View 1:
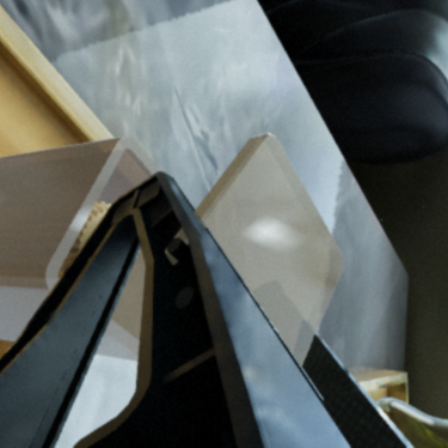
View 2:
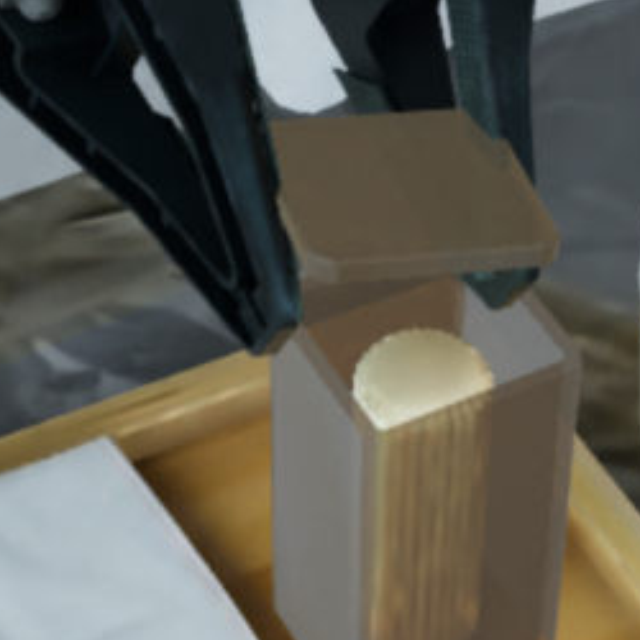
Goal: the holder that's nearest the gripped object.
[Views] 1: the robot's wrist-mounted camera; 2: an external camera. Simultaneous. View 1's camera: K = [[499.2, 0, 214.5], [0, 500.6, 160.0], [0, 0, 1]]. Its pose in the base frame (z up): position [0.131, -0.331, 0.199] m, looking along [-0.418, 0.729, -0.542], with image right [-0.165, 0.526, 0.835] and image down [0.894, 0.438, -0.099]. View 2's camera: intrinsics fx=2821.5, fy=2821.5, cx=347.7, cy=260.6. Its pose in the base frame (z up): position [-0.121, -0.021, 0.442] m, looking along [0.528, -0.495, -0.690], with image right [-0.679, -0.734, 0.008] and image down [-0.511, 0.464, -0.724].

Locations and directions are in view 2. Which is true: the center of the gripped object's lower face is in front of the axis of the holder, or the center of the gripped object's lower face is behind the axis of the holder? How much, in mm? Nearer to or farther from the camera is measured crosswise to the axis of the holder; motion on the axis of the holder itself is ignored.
2 mm in front

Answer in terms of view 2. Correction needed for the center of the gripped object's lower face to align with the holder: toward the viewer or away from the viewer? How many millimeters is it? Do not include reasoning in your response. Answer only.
2 mm away

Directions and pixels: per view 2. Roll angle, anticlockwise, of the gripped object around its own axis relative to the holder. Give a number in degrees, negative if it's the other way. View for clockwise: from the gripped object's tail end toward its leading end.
-13

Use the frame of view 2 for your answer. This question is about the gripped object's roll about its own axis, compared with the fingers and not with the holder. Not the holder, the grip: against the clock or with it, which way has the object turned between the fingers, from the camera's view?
with

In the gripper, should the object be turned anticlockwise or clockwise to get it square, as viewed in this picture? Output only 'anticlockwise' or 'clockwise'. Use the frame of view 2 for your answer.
anticlockwise

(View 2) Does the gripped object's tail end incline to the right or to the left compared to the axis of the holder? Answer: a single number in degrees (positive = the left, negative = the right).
-5

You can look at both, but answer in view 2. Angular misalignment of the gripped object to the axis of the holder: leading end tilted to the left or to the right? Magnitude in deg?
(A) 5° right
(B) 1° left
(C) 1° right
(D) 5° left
D

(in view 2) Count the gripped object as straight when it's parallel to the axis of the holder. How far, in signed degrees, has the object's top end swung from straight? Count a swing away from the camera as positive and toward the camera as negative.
+9°

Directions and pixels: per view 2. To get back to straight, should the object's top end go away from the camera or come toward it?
Toward

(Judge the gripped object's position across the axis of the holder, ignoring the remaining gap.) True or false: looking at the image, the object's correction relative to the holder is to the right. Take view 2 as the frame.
True

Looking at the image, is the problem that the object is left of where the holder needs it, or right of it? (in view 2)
It's left of it.
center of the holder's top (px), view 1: (141, 249)
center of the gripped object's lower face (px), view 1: (261, 262)
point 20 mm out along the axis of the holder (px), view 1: (214, 249)
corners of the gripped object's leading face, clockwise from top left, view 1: (256, 127), (333, 261), (266, 412), (153, 264)
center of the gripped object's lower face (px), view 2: (402, 201)
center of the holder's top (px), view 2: (423, 327)
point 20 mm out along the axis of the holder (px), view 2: (427, 236)
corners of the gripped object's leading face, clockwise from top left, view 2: (245, 140), (485, 124), (566, 265), (310, 286)
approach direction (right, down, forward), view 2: [-0.01, 0.72, 0.69]
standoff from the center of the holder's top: 29 mm
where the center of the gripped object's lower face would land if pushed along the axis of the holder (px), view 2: (398, 335)
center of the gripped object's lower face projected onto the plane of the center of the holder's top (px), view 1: (150, 261)

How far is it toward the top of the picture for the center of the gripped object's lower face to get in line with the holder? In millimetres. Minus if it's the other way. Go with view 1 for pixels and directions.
3
